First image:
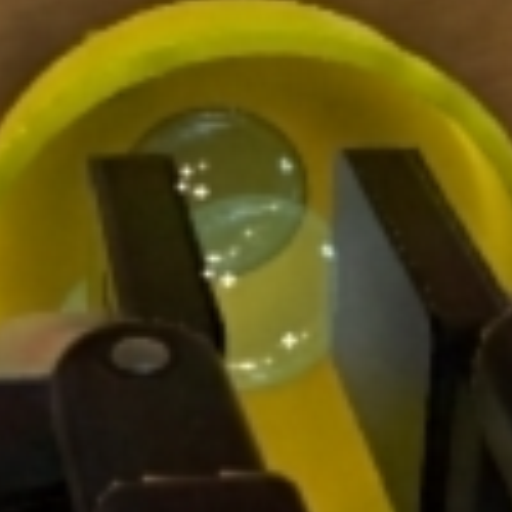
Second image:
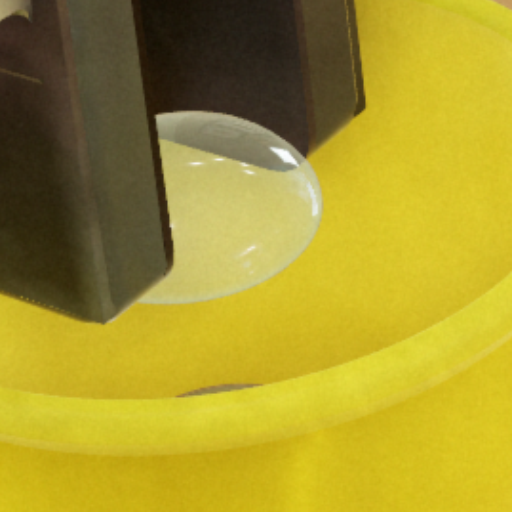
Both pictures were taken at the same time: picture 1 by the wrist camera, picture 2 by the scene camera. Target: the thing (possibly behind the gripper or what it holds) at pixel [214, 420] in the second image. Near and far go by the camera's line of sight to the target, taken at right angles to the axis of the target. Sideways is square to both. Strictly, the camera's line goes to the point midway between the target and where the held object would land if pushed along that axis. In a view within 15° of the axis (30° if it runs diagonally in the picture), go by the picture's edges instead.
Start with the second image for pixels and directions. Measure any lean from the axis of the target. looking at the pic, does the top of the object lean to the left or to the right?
right
